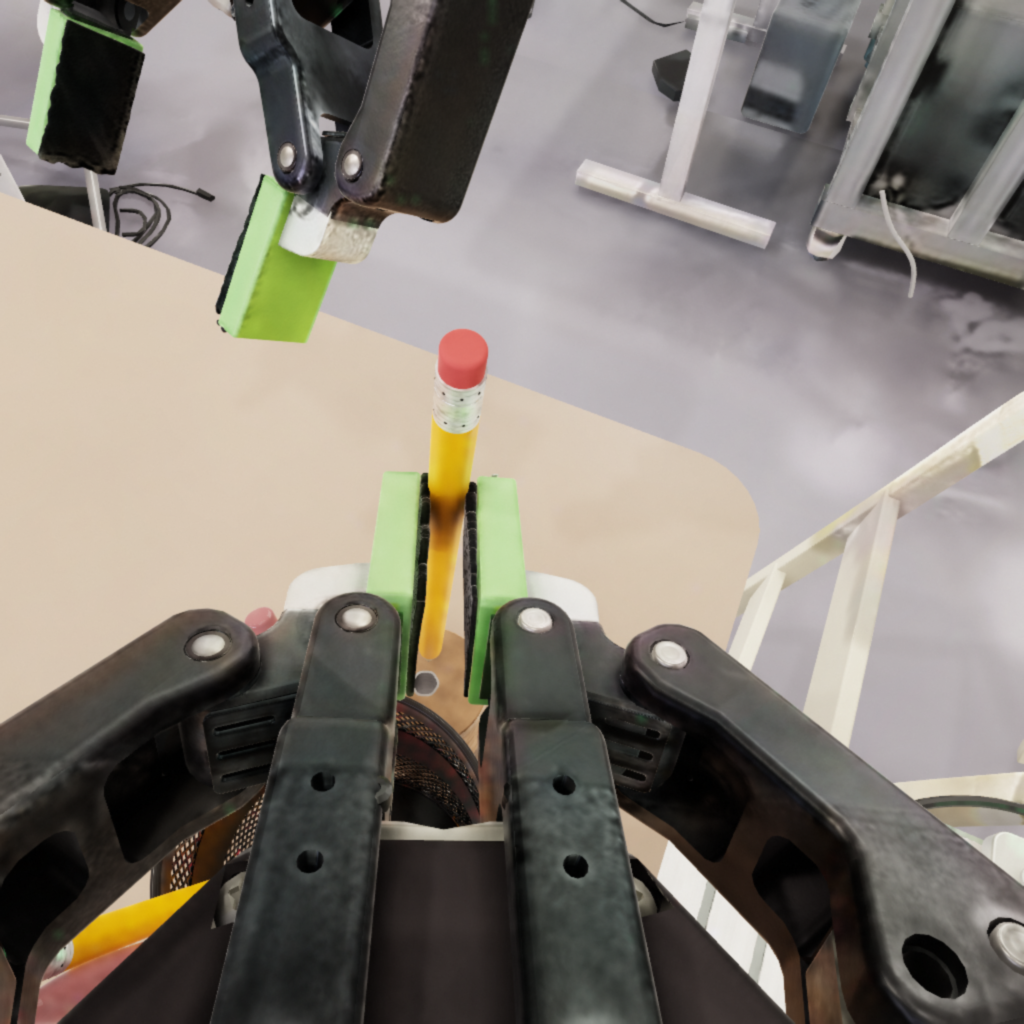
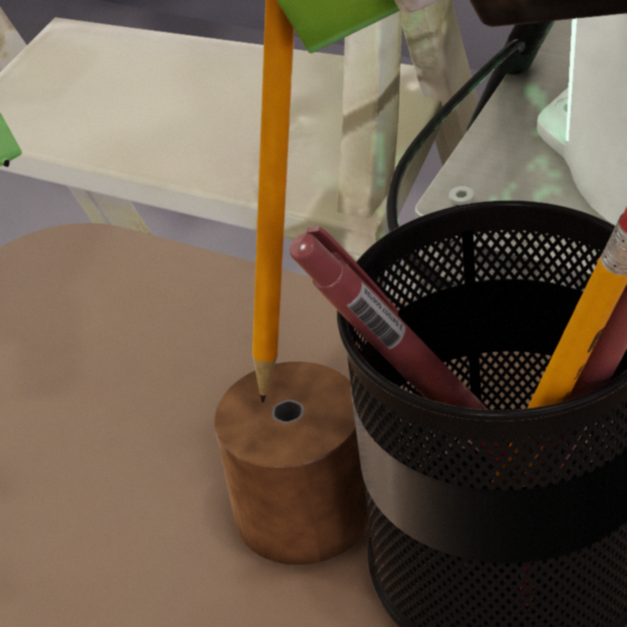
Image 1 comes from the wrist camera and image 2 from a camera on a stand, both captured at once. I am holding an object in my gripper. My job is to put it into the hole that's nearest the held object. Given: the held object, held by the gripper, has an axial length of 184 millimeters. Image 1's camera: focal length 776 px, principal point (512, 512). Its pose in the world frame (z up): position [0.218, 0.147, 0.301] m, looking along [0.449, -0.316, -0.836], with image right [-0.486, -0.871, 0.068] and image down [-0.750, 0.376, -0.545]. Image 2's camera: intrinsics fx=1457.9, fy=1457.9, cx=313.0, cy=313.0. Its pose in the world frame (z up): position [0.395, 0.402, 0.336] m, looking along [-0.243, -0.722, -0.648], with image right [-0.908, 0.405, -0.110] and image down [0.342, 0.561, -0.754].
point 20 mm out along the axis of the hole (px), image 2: (279, 360)
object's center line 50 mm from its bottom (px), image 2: (268, 262)
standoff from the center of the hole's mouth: 3.0 mm
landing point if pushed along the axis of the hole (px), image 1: (428, 664)
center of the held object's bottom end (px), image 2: (262, 402)

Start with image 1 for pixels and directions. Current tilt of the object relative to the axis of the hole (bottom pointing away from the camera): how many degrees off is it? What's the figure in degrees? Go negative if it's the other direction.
9

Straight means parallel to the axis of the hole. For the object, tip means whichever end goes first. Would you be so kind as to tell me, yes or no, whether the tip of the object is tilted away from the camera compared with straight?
Yes
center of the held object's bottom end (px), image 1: (428, 660)
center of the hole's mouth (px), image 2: (287, 411)
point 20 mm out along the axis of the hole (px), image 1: (423, 661)

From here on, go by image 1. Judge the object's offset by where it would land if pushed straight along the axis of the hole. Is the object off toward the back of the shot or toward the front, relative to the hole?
Toward the back

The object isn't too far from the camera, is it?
Yes, it is.
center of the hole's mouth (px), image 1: (425, 683)
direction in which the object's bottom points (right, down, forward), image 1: [-0.12, 0.40, 0.91]
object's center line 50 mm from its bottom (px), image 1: (433, 621)

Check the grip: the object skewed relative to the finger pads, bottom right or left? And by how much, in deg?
0°
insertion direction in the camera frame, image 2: [0.11, 0.75, 0.65]
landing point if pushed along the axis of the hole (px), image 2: (264, 409)

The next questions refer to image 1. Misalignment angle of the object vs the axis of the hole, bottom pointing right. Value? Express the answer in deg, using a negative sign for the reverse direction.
-2

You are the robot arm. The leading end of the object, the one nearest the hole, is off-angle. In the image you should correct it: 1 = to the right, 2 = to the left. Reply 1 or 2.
1

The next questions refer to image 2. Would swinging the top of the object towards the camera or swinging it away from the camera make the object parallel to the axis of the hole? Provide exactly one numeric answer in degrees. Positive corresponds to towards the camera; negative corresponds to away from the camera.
1
